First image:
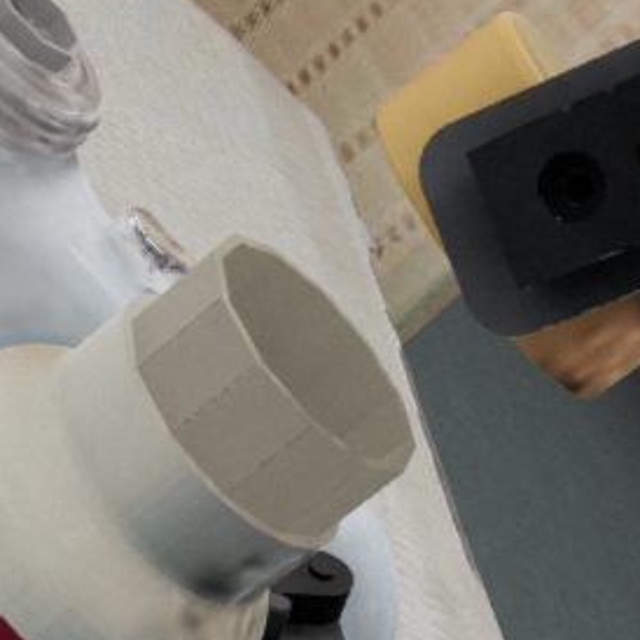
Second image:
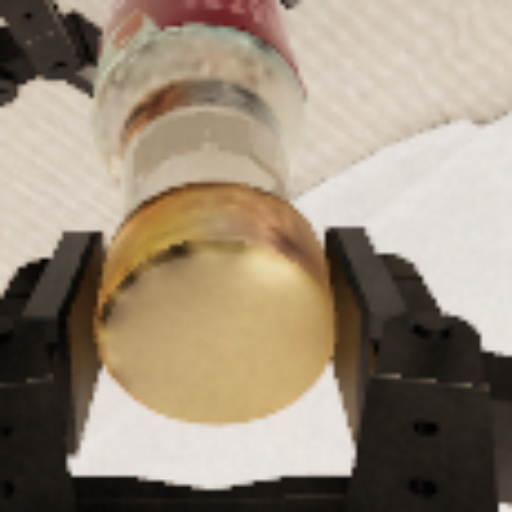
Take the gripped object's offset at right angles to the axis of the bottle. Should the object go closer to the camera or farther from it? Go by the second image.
Farther
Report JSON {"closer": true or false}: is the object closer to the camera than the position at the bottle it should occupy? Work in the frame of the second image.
{"closer": true}
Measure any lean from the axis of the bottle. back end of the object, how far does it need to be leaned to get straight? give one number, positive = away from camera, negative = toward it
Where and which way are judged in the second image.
+2.0°
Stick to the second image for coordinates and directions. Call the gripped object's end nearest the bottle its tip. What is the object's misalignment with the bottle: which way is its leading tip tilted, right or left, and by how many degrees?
Right, 3.5 degrees
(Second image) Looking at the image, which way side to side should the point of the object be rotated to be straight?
Left
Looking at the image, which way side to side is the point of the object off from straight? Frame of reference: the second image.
Right
